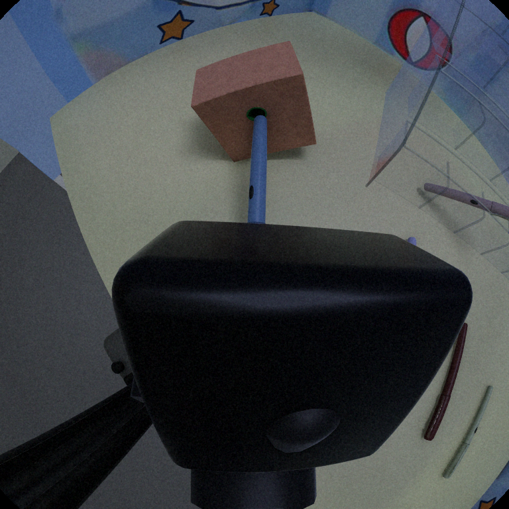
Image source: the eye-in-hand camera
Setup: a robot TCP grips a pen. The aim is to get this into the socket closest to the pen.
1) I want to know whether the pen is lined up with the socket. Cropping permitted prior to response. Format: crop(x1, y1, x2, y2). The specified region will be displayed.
crop(210, 80, 310, 180)
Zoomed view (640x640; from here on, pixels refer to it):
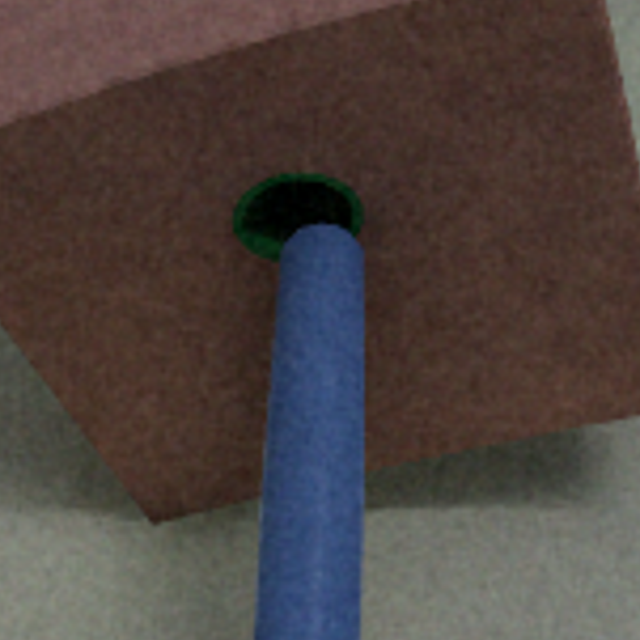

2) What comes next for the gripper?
Tilt the pen's rear end 7.3 degrees right and 10.3 degrees to the near side, pivoting on its leading end. Move the pen 2.6 mm left and 2.1 mm to the near side. Then slide it straight in.
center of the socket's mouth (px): (298, 218)
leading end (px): (323, 241)
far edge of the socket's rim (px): (303, 255)
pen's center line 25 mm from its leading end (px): (316, 413)
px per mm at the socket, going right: 8.3
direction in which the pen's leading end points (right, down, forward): [0.04, -1.00, 0.04]
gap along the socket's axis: 2.4 mm
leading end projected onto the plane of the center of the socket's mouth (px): (321, 228)
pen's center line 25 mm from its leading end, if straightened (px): (341, 390)
